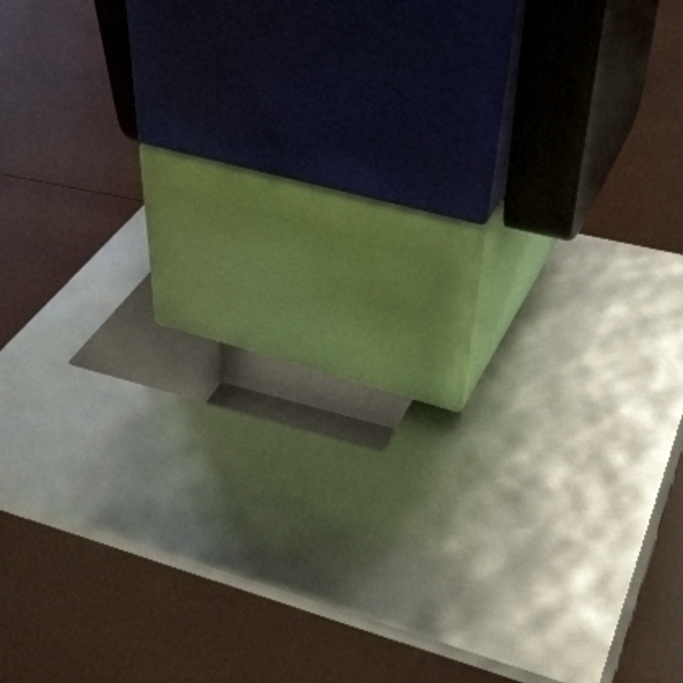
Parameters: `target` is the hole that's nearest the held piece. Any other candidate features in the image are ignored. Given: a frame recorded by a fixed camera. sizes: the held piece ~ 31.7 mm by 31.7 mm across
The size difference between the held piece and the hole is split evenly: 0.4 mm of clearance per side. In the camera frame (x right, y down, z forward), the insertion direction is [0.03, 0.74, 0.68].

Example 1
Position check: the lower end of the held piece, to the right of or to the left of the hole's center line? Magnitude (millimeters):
right, 7.9 mm
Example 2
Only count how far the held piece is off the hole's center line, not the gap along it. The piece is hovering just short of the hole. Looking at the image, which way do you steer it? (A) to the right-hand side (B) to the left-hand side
B
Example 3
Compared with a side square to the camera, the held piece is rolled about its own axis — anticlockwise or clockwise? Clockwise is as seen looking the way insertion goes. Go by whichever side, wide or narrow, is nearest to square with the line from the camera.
clockwise
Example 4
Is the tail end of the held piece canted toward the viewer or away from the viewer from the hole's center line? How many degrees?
toward, 1°
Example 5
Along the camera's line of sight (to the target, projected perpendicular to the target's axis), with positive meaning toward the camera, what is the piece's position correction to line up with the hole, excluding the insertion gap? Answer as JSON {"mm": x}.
{"mm": 3.5}
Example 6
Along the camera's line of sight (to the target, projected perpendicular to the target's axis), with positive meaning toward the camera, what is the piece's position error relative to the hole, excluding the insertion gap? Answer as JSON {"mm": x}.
{"mm": -3.5}
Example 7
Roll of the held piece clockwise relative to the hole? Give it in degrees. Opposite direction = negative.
2
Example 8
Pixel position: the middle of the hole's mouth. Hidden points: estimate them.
(286, 311)
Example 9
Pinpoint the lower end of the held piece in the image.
(364, 278)
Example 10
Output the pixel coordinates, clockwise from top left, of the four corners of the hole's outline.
(212, 202), (489, 262), (383, 451), (66, 363)
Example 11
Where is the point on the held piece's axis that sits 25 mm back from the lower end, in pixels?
(377, 43)
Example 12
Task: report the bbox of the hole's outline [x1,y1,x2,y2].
[66, 202, 489, 451]
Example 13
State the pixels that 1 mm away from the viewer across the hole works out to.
5.8
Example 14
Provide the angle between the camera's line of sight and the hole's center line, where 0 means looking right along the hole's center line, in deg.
55°
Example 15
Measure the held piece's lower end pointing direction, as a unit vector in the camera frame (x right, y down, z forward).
[0.03, 0.72, 0.69]
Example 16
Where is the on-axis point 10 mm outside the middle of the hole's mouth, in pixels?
(286, 225)
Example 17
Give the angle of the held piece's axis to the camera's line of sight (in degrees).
55°
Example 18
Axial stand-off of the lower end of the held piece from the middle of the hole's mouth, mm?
1.7 mm
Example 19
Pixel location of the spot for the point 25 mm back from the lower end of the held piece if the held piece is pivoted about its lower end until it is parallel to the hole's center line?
(376, 41)
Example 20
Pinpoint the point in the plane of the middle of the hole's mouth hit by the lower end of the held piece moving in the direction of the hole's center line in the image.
(364, 292)
